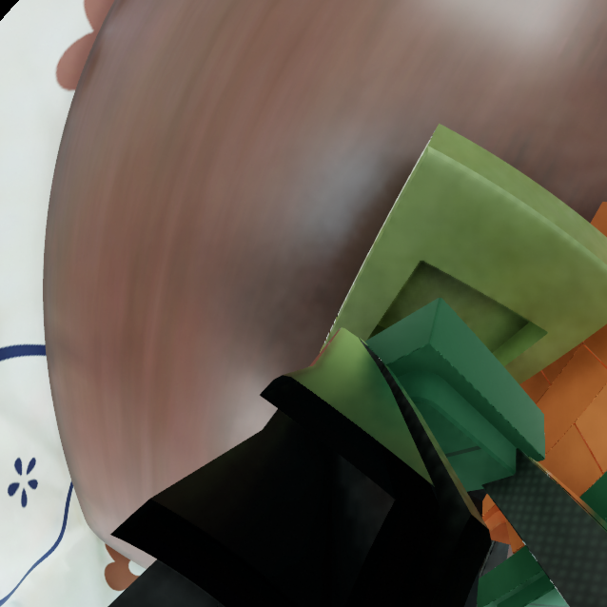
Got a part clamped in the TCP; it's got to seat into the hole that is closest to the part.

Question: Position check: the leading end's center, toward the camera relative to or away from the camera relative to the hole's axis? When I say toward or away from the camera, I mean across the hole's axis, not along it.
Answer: Toward

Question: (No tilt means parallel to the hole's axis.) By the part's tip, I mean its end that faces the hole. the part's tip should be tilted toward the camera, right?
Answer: yes

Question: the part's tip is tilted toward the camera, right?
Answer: no

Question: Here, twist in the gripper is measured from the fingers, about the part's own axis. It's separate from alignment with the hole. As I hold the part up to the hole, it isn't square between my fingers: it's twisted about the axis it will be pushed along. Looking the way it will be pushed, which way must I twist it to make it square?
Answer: Counterclockwise

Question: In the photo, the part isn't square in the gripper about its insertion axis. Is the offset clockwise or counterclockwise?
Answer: Clockwise

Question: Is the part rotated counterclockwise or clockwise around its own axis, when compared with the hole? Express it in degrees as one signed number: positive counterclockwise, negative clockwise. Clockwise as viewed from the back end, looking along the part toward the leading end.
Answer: -20

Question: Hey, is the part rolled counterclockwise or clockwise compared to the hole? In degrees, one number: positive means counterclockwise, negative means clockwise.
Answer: -20

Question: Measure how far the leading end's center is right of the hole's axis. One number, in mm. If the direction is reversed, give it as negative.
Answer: -2.4
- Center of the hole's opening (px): (450, 338)
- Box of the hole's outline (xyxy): [364, 259, 548, 392]
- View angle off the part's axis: 53 degrees
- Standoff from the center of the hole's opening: 24.2 mm
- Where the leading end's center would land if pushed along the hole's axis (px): (446, 303)
